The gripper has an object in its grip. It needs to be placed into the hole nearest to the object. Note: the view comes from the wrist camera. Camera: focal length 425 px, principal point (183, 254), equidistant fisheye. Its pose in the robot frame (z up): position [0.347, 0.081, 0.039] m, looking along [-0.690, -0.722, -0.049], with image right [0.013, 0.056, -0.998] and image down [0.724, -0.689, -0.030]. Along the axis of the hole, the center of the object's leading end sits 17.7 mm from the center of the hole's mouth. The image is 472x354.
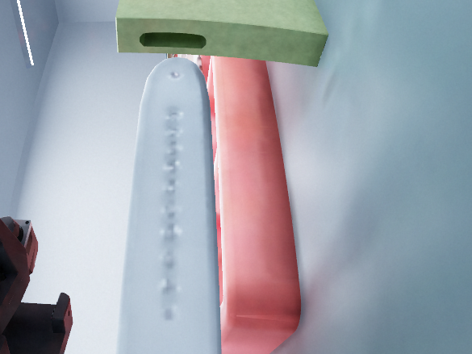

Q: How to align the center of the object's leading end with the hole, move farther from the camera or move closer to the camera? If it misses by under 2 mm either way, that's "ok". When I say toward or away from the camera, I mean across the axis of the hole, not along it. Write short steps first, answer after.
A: Leading end at (176, 59), hole at (172, 40)
Gap along the axis ≈ 17.7 mm
Pushed straight in, it lands at (177, 31)
Its miss has a component of 8.4 px closer to the camera
Scale that way ≈ 2.17 px/mm
Offset = 8.4 / 2.17 = 3.9 mm
So: Farther

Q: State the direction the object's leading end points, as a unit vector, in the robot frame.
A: [-0.97, 0.23, -0.01]

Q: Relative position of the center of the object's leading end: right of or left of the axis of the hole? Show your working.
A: Leading end at (176, 59), hole at (172, 40)
Gap along the axis ≈ 17.7 mm
Pushed straight in, it lands at (177, 31)
Its miss has a component of 3.9 px right
Scale that way ≈ 2.74 px/mm
Offset = 3.9 / 2.74 = 1.4 mm
So: Right

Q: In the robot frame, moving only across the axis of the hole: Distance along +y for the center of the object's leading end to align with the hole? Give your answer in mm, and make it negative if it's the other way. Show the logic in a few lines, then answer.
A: Move right ≈ -1.4 mm, along [0.01, 0.02, -1.00]
Move farther from the camera ≈ 3.9 mm, along [-0.29, -0.96, -0.02]
y: -1.4 × 0.02 + 3.9 × -0.96 = -3.8 mm
So: -3.8

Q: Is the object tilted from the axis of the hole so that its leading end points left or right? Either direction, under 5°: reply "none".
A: none

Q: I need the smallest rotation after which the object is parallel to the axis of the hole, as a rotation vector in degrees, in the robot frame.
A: [0, 0, -4]

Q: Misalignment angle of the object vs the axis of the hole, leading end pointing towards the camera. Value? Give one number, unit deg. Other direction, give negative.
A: -4

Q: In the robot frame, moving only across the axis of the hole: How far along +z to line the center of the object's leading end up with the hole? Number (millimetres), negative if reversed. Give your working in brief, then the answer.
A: Move right ≈ -1.4 mm, along [0.01, 0.02, -1.00]
Move farther from the camera ≈ 3.9 mm, along [-0.29, -0.96, -0.02]
z: -1.4 × -1.0 + 3.9 × -0.02 = 1.3 mm
So: 1.3
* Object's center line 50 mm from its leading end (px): (172, 168)
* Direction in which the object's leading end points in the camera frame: [0.01, -0.86, 0.51]
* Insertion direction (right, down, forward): [0.00, -0.89, 0.45]
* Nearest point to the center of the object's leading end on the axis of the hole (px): (171, 68)
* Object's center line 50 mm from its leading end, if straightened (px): (173, 176)
